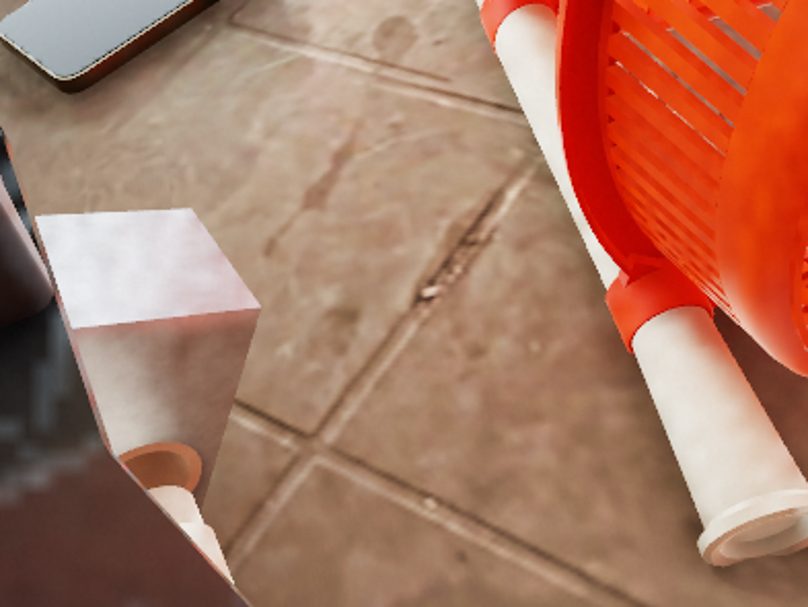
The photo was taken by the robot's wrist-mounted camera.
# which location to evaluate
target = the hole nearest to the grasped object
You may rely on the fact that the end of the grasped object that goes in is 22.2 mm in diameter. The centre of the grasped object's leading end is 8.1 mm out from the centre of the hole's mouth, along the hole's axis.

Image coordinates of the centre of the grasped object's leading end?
(151, 507)
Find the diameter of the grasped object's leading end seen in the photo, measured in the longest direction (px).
85
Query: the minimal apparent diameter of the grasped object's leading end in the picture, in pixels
37
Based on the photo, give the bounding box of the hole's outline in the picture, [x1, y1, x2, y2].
[93, 451, 190, 521]
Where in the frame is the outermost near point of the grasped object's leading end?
(142, 490)
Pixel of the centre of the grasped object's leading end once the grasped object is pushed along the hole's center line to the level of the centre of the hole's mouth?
(138, 481)
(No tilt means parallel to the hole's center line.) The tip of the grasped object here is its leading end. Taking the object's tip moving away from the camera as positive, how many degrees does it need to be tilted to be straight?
7°
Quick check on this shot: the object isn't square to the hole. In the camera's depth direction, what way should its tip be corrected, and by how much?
Away from the camera, 7°
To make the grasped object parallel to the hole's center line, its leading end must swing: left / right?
left
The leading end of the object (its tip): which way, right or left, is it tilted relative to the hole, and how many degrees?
Right, 7°
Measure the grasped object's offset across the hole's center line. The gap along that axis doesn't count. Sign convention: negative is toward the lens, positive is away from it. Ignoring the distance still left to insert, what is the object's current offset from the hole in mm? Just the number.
-2.9
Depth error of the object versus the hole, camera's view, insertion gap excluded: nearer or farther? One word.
nearer
